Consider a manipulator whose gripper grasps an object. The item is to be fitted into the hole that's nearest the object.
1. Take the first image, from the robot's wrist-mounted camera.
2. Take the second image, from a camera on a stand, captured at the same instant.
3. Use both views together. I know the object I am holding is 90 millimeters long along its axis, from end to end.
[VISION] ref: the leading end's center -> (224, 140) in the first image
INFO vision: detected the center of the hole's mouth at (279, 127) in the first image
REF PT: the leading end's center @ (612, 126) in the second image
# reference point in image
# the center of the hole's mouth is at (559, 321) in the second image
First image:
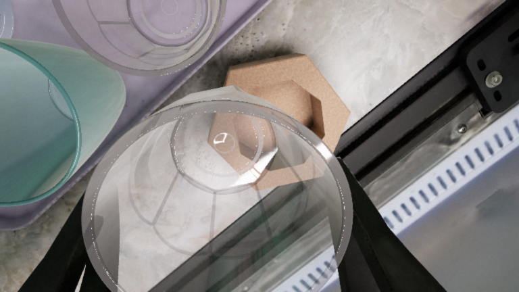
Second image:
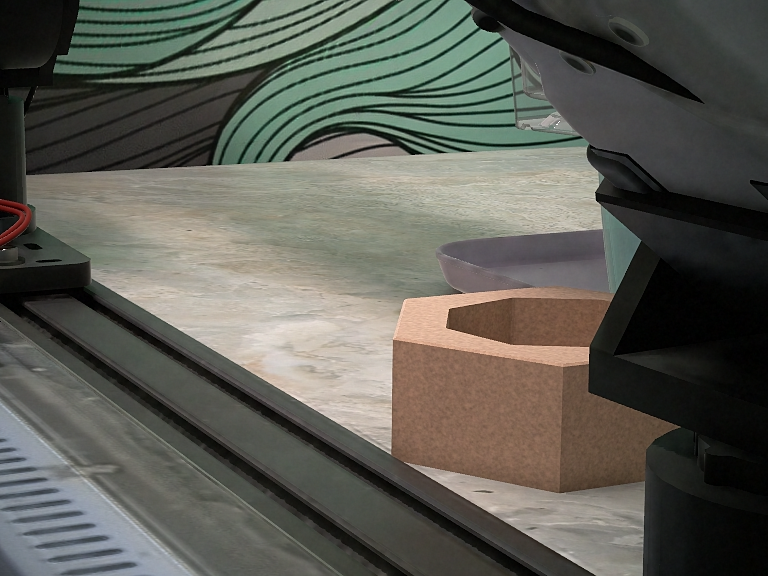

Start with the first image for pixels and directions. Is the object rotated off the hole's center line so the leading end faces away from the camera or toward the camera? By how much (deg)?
Toward, 0.7°

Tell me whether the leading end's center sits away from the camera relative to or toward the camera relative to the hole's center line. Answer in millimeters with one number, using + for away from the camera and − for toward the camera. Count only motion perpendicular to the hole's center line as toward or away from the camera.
-21

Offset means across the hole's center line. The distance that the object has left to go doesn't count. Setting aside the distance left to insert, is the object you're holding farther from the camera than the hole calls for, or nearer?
Nearer

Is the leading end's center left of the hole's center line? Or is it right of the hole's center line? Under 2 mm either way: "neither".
Left

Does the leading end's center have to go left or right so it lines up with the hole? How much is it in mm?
Right, 38 mm
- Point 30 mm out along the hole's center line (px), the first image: (287, 139)
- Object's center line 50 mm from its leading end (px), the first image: (224, 177)
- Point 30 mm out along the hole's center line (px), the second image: (562, 224)
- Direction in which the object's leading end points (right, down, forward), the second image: [0.00, 0.98, 0.20]
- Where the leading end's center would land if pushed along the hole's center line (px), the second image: (606, 296)
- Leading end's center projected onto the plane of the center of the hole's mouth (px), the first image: (224, 118)

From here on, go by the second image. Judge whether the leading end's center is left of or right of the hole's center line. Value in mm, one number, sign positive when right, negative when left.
14
